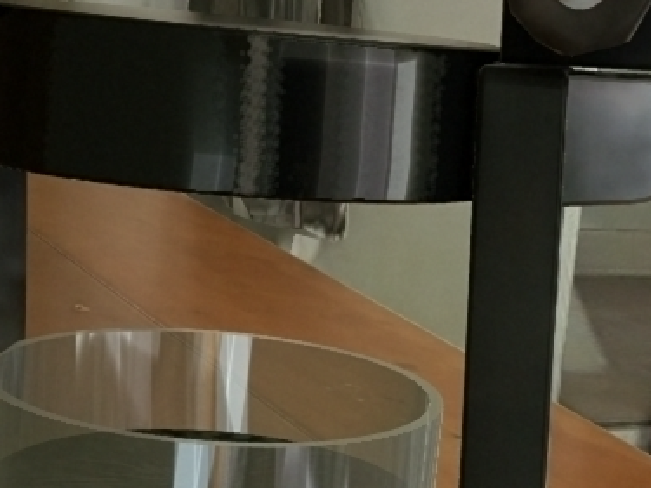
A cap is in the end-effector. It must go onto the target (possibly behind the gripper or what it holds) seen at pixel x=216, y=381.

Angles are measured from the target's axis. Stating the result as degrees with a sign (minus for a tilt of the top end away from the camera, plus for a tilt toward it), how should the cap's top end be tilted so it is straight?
+3°
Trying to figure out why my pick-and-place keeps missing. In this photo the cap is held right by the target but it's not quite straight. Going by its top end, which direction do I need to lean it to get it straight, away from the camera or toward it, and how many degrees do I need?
Toward the camera, 3°
